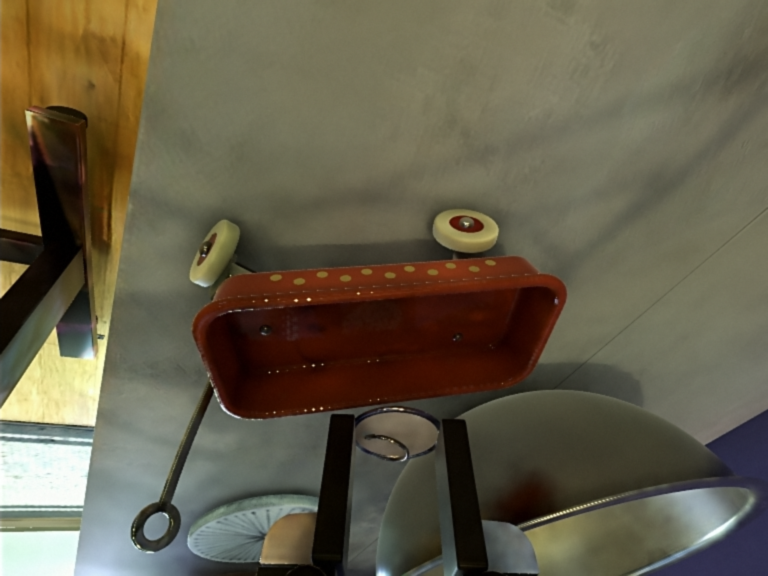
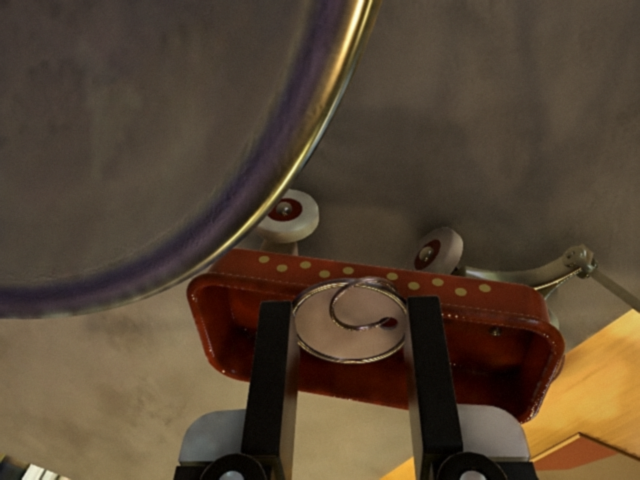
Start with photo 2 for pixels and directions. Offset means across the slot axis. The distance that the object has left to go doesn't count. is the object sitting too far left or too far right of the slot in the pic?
too far left
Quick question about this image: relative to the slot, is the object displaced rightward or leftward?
It's displaced leftward.
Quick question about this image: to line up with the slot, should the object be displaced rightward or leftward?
It should be displaced rightward.
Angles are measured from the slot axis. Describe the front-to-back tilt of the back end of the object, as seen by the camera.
Leaning toward the camera
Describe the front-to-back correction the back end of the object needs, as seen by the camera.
Leaning away from the camera
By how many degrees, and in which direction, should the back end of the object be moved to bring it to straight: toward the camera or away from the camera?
2°, away from the camera
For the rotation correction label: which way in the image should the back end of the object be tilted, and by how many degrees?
Left, 11°
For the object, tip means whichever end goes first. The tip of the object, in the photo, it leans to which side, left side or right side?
left
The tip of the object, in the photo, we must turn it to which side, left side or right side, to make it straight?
right
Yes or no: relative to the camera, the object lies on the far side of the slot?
No
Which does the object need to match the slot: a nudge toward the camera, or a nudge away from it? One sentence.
It needs a nudge away from the camera.
